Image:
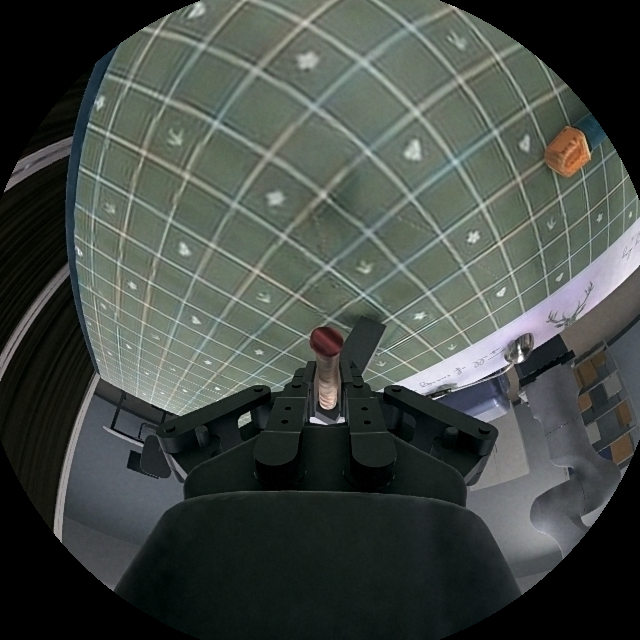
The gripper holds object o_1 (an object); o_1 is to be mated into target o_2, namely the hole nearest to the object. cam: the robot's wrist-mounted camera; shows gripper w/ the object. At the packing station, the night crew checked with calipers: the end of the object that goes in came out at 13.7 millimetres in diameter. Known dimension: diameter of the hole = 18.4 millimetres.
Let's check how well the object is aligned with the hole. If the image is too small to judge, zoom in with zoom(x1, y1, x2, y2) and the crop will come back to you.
zoom(270, 340, 370, 440)
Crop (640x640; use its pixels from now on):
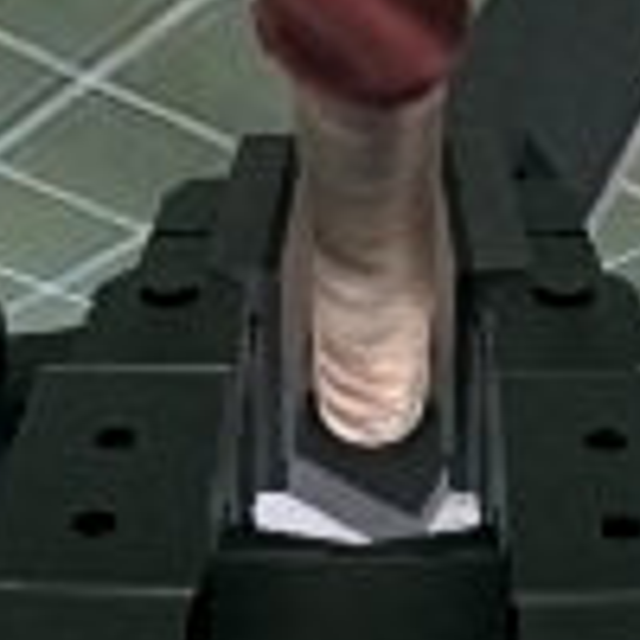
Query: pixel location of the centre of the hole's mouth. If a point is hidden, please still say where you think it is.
(370, 385)
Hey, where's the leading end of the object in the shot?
(371, 399)
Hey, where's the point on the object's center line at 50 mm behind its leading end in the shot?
(370, 194)
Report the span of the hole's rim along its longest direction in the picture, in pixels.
137 px
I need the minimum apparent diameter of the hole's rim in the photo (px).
124 px
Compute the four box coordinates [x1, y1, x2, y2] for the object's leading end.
[317, 351, 425, 448]
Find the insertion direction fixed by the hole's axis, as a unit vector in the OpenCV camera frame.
[0.01, 0.67, 0.75]
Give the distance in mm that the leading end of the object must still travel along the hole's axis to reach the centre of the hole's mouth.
8.4 mm
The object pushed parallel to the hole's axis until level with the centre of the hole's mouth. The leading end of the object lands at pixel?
(370, 422)
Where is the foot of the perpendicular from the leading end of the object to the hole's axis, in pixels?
(372, 361)
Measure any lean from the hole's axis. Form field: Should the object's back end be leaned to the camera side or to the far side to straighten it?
The back end should be leaned 3° to the camera side.
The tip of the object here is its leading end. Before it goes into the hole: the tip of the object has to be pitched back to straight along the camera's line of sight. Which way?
Away from the lens
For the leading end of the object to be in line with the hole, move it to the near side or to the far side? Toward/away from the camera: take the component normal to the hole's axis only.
Far side
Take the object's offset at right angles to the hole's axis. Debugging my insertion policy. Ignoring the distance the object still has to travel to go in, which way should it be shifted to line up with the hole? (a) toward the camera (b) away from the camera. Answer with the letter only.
b
